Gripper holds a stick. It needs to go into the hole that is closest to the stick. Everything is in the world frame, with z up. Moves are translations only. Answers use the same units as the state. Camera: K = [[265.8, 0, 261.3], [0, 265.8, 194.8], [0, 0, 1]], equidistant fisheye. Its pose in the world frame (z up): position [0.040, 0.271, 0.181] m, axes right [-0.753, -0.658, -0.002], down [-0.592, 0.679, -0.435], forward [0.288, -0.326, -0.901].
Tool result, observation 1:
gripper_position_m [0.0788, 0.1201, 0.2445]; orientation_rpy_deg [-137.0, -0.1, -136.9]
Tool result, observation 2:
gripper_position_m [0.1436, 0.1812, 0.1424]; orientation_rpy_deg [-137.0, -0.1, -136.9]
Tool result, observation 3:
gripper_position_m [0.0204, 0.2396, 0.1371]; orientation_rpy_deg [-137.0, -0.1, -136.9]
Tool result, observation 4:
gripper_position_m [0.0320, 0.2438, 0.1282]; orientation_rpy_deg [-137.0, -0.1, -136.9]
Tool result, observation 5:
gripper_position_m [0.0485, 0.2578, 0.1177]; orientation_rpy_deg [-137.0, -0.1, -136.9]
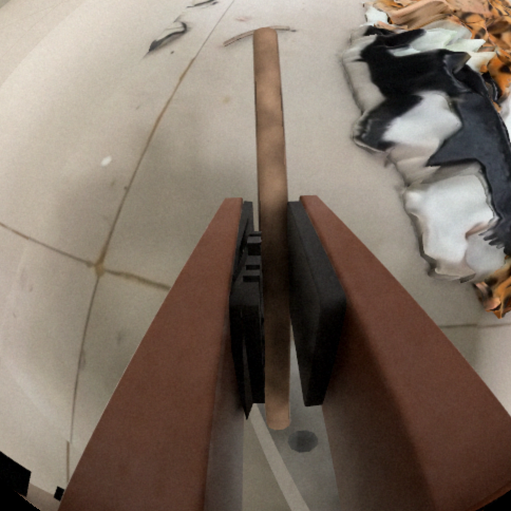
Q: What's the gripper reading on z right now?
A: 0.1177
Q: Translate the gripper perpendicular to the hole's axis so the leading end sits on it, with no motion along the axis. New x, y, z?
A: [0.0418, 0.2544, 0.1214]
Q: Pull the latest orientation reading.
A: [-137.0, -0.1, -136.9]
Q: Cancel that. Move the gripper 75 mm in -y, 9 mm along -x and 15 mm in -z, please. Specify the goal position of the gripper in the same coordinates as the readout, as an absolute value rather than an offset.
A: [0.0395, 0.1828, 0.1027]
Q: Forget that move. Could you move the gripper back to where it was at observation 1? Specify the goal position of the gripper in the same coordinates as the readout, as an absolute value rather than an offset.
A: [0.0788, 0.1201, 0.2445]
